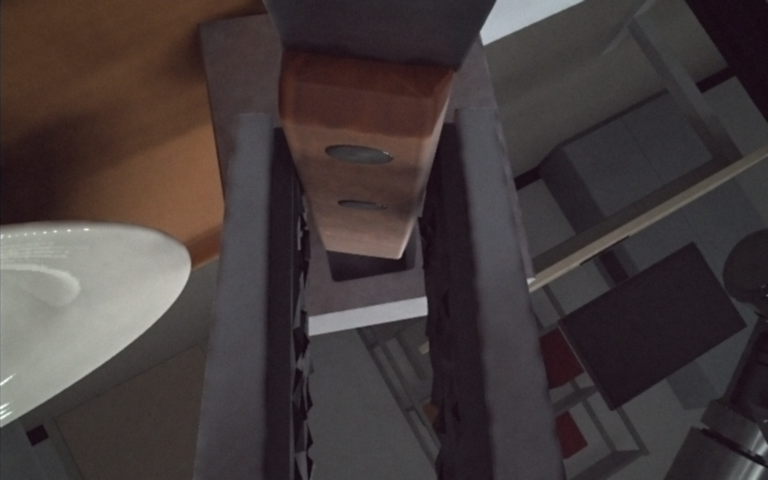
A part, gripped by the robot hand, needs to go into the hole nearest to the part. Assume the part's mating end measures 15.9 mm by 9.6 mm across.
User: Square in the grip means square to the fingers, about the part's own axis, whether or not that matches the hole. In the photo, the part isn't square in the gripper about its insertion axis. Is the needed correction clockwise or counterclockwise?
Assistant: Counterclockwise
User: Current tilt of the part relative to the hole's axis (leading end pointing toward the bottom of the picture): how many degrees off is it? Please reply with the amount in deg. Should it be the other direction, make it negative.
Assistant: -6
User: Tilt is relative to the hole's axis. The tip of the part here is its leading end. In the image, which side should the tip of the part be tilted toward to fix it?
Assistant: Left
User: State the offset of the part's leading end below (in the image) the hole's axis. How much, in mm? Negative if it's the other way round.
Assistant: 0
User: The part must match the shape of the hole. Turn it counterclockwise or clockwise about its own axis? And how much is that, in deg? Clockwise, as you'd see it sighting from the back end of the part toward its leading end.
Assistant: 17 deg counterclockwise
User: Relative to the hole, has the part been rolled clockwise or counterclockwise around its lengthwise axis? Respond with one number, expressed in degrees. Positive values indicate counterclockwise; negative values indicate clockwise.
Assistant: -17
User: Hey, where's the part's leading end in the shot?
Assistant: [368, 230]
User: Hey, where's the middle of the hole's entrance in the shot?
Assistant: [372, 245]
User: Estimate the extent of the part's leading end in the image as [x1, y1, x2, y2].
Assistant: [325, 201, 411, 260]
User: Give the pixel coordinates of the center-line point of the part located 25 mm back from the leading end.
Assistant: [368, 210]
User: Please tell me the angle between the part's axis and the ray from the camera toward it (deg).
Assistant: 7
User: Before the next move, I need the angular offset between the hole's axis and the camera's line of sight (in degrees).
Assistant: 13
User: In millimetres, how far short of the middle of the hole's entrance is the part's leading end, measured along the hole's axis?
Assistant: Can't tell exactly when looking along the axis: about 5 to 23 mm. A side view would settle it.
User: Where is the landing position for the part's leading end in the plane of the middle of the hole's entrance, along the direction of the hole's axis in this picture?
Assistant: [364, 247]
